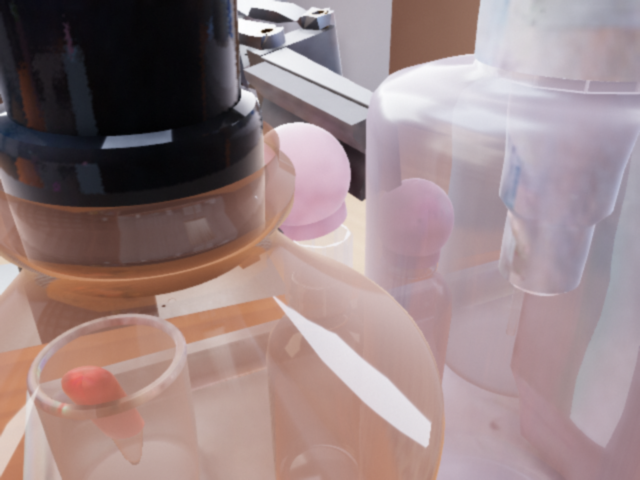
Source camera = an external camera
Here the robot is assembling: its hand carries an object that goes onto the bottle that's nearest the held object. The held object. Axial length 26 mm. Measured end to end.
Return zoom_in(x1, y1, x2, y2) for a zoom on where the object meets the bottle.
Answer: zoom_in(210, 100, 400, 290)
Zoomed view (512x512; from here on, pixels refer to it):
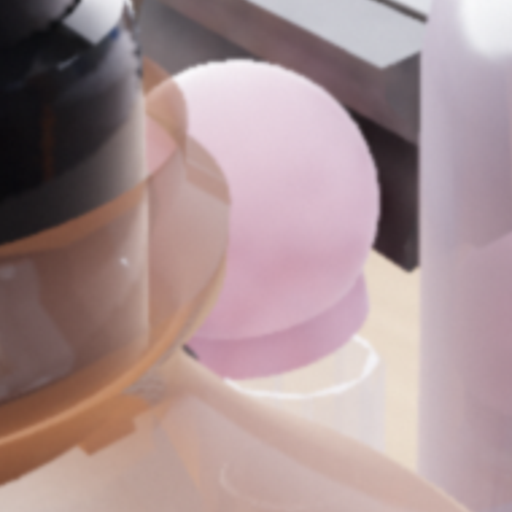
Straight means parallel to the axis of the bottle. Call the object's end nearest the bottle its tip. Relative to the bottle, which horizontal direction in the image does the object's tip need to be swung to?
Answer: Left
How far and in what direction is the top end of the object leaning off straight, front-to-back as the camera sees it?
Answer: 5.6° toward the camera
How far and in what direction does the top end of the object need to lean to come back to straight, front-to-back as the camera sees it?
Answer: 5.6° away from the camera
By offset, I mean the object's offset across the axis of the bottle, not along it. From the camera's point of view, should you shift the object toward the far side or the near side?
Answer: The far side
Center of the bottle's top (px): (290, 358)
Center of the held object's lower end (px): (271, 323)
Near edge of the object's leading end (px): (274, 378)
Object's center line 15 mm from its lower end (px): (233, 184)
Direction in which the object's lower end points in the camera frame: [0.22, 0.82, 0.53]
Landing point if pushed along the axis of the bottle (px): (272, 363)
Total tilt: 13.2°
